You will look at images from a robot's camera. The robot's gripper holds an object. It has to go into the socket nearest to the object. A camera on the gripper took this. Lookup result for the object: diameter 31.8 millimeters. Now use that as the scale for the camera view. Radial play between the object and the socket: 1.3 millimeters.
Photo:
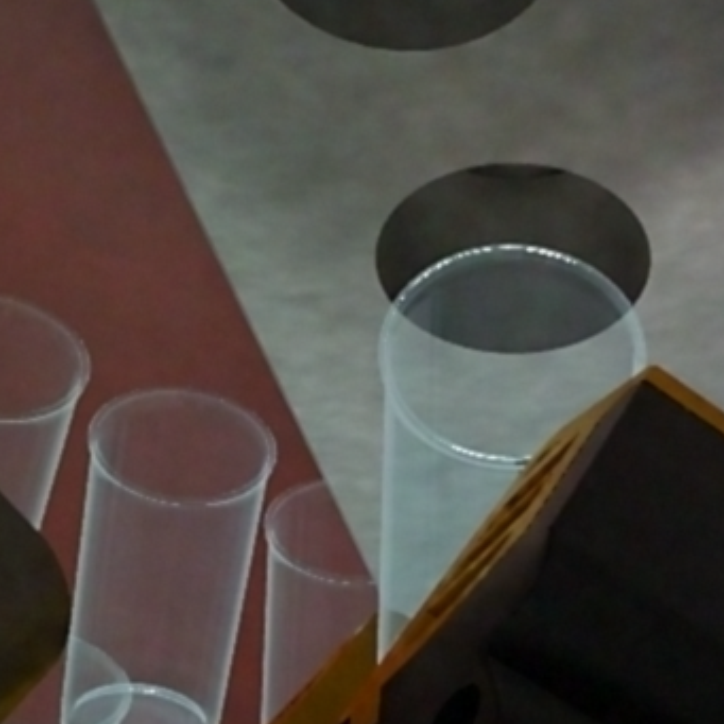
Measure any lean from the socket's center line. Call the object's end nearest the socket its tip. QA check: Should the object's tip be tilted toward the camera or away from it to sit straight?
The tip should be tilted 14.5° toward the camera.
